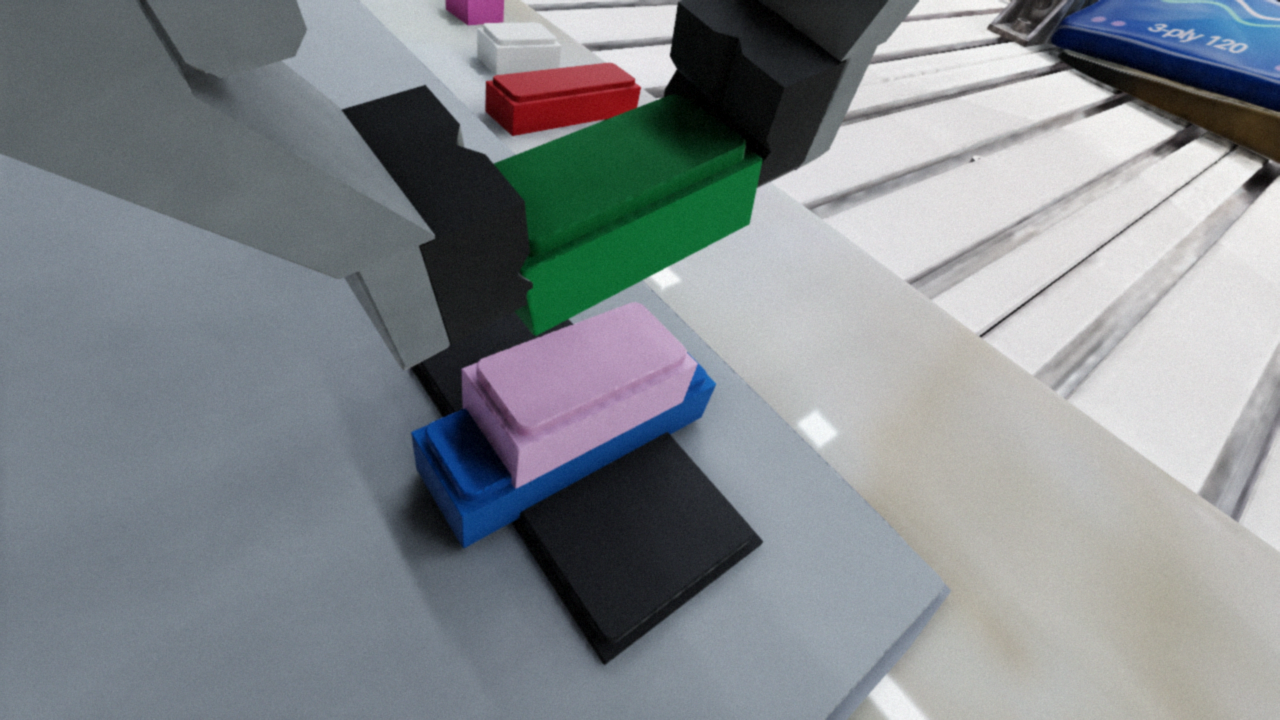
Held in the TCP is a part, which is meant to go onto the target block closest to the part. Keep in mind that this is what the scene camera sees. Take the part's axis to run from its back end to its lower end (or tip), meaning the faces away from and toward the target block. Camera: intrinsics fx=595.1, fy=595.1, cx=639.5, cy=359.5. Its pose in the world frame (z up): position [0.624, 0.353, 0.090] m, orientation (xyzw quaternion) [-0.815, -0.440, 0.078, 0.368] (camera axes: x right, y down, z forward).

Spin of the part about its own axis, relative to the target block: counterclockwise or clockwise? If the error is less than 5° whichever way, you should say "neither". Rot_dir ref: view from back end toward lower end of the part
neither
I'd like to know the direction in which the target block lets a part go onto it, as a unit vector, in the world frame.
[0.00, 0.00, -1.00]
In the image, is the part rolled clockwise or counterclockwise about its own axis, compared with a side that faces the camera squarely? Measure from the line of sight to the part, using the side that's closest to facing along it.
Counterclockwise
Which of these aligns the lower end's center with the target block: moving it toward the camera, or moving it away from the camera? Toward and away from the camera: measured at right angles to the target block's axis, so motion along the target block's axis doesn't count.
Toward
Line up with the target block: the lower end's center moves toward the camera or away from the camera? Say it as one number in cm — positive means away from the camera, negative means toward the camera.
-0.2
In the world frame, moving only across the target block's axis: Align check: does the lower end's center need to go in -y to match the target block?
Yes
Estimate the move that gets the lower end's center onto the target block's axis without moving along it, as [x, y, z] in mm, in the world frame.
[1.6, -1.8, 0.0]
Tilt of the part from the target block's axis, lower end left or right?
Right
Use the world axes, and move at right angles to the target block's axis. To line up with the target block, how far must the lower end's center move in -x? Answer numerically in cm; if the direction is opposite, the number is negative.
-0.2
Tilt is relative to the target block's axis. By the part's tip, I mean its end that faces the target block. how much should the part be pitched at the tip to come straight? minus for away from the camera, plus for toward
+6.9°
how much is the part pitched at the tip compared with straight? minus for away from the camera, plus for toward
-6.9°
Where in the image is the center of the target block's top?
(588, 356)
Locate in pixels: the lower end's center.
(613, 238)
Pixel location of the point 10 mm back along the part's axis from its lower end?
(611, 170)
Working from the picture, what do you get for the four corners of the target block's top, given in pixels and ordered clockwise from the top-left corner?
(471, 360), (638, 298), (693, 353), (523, 432)
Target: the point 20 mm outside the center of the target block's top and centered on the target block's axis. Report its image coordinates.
(610, 246)
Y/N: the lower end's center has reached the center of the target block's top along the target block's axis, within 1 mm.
No
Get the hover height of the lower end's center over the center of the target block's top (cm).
2.0
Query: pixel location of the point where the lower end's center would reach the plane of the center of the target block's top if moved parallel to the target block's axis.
(591, 345)
